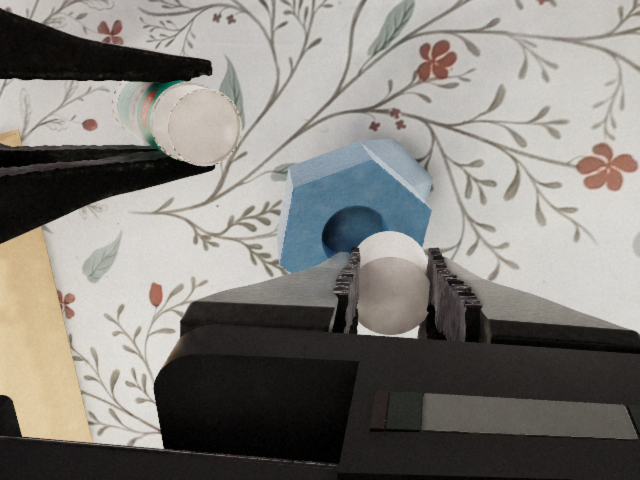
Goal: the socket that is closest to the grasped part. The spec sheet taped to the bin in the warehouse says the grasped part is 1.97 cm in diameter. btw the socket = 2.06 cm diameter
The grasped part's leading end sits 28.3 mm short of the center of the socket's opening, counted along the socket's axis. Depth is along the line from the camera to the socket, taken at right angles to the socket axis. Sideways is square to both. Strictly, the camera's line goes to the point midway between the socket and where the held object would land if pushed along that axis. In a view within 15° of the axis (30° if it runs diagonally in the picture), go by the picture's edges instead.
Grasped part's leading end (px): [389, 267]
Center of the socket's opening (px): [355, 238]
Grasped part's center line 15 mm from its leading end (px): [389, 288]
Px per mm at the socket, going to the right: 3.3
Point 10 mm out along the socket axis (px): [360, 250]
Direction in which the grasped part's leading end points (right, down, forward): [0.09, -0.30, 0.95]
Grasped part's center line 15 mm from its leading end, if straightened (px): [401, 291]
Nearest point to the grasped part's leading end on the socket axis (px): [371, 275]
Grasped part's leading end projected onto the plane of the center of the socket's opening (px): [371, 231]

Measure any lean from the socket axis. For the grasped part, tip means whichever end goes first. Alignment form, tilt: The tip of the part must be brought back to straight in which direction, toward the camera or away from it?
The tip must be brought back 7° toward the camera.

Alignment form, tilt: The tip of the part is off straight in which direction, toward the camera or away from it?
The tip is off straight by 7° away from the camera.

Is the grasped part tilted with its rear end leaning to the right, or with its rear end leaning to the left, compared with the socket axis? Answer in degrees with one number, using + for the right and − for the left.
-8

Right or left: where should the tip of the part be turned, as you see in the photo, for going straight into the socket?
left
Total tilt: 11 degrees
